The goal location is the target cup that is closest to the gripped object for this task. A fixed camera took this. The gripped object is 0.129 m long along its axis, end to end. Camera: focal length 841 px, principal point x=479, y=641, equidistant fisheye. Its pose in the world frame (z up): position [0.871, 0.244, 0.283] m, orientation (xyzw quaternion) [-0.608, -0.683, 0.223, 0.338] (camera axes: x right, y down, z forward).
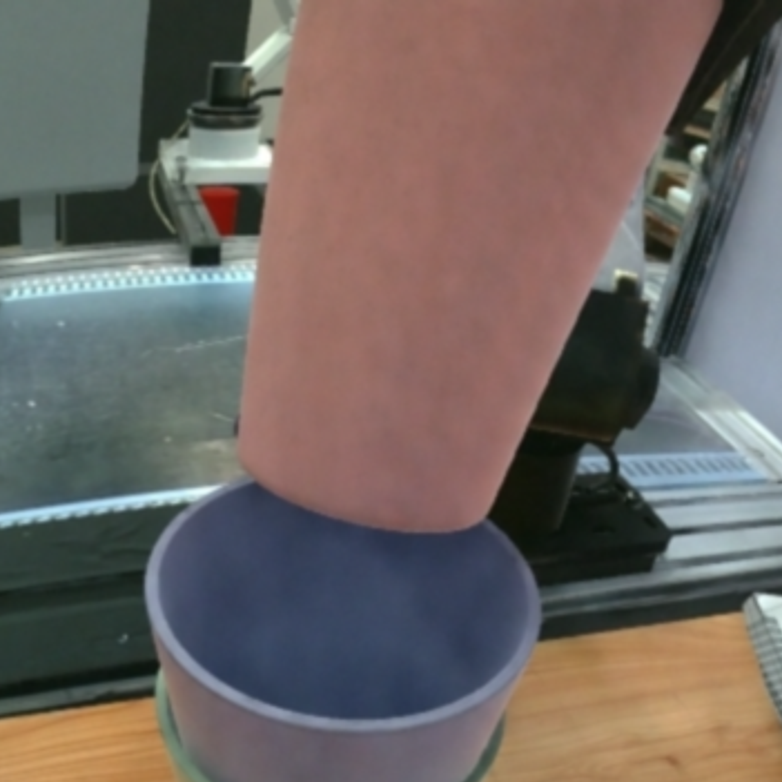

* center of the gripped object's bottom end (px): x=362, y=480
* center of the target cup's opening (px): x=345, y=575
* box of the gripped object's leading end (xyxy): [237, 436, 483, 537]
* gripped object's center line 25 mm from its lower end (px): x=389, y=380
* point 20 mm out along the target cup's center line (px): x=354, y=500
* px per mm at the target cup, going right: 4.6
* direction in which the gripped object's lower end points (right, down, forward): [-0.29, 0.85, 0.45]
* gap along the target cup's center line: 8.7 mm
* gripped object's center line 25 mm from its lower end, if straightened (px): x=375, y=386
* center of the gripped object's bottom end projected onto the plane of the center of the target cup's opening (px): x=358, y=510
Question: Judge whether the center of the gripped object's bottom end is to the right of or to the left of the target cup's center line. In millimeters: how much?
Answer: 1.2 mm right
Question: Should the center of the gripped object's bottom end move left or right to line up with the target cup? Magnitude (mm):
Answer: 1.2 mm left
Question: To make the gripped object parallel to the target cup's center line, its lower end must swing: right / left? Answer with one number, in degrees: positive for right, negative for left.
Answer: +7
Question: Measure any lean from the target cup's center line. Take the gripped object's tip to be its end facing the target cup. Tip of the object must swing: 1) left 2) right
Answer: 2
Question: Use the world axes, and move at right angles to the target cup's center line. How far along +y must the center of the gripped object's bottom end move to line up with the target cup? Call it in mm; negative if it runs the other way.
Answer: +0.7
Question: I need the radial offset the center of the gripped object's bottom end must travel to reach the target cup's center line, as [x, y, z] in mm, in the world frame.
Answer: [25.2, 0.7, 0.0]
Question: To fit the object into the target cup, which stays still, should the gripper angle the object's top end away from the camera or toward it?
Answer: Angle the top end 14 degrees toward the camera.
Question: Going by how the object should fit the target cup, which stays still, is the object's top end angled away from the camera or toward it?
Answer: The top end is angled 14 degrees away from the camera.
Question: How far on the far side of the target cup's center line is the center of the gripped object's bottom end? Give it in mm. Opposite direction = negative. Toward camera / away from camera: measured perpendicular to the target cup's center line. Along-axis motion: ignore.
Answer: +25.1
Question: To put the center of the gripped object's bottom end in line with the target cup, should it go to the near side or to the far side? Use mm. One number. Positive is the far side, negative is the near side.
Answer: -25.1
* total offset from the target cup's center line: 25.2 mm
